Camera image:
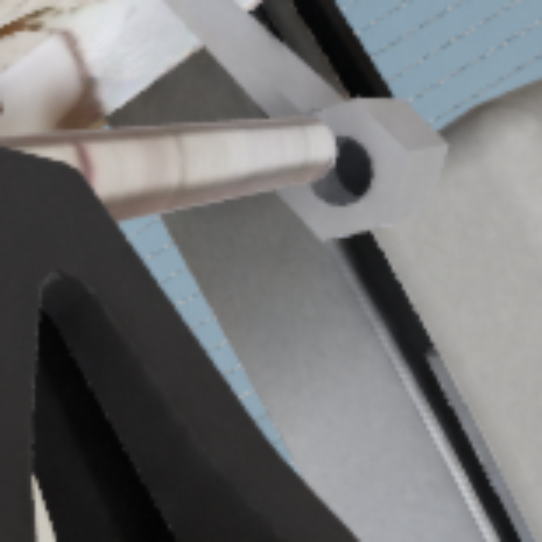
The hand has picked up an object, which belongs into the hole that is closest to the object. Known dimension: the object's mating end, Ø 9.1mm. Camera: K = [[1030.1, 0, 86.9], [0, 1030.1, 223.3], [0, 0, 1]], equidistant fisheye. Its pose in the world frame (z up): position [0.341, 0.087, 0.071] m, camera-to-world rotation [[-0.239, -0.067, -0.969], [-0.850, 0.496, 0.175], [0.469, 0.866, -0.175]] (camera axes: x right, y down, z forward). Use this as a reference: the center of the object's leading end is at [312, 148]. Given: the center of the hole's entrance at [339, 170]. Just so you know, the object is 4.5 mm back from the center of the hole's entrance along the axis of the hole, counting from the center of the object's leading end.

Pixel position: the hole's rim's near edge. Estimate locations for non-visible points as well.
[373, 165]
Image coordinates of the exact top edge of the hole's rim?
[333, 135]
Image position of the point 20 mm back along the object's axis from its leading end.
[226, 160]
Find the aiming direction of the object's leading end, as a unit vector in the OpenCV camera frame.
[0.69, -0.13, 0.71]
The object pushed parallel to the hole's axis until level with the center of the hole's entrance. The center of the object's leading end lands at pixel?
[322, 147]
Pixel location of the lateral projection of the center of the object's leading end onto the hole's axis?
[329, 172]
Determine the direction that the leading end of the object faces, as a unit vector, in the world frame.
[-0.84, -0.53, 0.09]
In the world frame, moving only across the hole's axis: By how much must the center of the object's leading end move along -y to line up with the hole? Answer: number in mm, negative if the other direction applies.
0
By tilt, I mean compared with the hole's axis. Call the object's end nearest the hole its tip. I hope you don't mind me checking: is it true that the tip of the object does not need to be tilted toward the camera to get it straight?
Yes
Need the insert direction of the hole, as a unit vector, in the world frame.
[-0.94, -0.34, 0.00]
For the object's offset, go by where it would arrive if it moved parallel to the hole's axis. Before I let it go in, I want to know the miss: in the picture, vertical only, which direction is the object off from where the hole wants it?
Up
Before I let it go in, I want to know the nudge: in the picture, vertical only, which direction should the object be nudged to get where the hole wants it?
Down
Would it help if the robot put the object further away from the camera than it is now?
No
